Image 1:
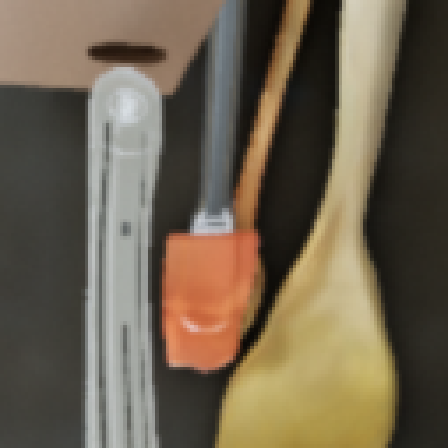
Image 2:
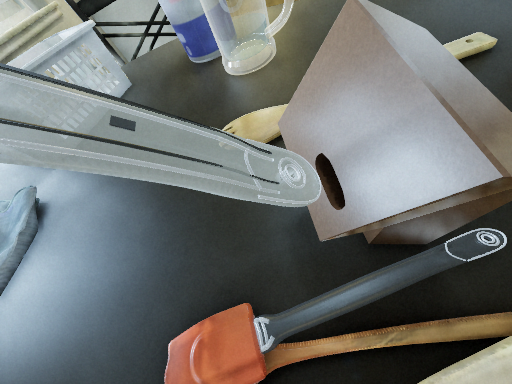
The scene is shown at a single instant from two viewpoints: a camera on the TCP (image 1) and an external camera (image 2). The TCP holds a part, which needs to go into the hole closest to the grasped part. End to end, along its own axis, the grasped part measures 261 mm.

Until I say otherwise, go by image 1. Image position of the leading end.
(125, 73)

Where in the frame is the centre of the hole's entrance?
(127, 54)

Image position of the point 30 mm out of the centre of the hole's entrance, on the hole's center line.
(125, 144)

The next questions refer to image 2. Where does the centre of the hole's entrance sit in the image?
(329, 180)

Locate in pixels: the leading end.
(316, 181)

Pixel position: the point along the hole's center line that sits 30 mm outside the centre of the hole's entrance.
(263, 184)

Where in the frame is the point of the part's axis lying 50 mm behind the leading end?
(191, 157)

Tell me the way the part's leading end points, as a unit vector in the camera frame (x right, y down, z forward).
[0.82, 0.09, 0.56]

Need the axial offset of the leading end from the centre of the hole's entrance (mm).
5.8 mm

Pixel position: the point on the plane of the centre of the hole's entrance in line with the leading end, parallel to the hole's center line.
(327, 180)

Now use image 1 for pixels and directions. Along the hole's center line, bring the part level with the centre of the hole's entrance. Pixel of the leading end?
(125, 55)

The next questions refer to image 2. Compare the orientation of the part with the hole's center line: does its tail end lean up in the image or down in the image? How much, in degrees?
Up, 9°

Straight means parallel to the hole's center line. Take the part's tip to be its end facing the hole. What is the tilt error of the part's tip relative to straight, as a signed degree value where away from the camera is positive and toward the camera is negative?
+11°

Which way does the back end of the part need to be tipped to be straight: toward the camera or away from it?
The back end needs to be tipped away from the camera.

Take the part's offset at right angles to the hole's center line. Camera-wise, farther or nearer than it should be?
Farther

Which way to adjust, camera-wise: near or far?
Near.

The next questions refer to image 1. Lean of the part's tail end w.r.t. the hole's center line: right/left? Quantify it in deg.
0°

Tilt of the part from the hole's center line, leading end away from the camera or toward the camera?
Away

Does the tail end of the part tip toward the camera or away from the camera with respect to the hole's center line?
Toward
